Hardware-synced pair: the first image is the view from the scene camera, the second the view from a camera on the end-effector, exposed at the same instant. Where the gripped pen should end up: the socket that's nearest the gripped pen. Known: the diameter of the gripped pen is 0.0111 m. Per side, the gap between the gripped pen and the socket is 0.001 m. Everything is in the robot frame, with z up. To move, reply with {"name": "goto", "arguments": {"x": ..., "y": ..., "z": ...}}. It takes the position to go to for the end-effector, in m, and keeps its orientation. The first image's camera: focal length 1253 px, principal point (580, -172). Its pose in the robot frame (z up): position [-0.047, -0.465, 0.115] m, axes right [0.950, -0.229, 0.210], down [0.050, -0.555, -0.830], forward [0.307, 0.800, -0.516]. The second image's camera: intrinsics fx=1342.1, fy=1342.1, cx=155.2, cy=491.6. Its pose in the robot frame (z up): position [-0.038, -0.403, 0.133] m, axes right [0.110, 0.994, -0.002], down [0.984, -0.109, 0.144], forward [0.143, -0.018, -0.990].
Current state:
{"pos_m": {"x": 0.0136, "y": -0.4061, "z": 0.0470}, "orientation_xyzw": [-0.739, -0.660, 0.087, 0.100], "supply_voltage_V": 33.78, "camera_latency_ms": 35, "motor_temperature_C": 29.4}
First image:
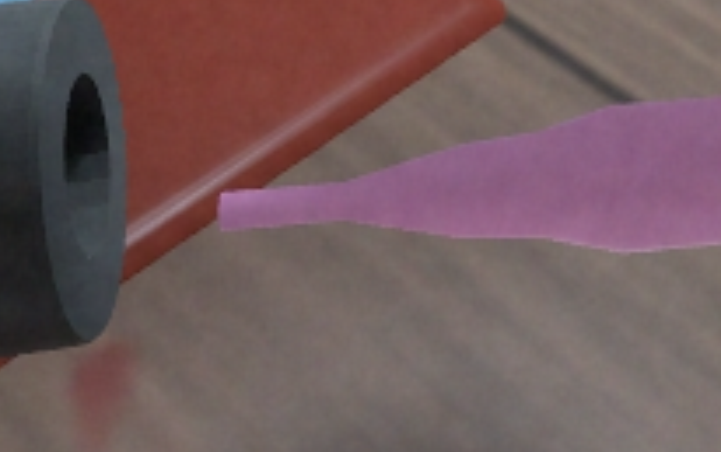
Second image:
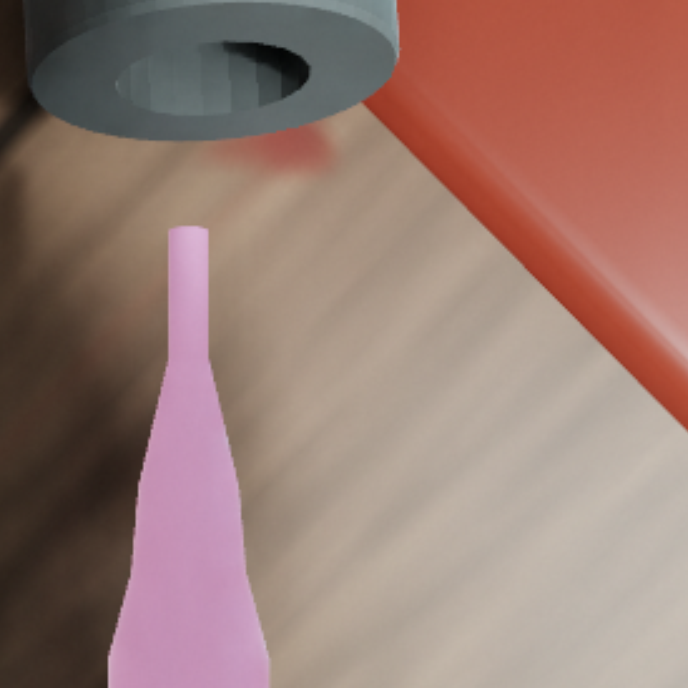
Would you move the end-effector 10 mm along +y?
{"name": "goto", "arguments": {"x": 0.0136, "y": -0.3961, "z": 0.0470}}

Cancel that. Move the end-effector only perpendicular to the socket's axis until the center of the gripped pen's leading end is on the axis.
{"name": "goto", "arguments": {"x": 0.0127, "y": -0.4039, "z": 0.0517}}

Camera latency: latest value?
35 ms
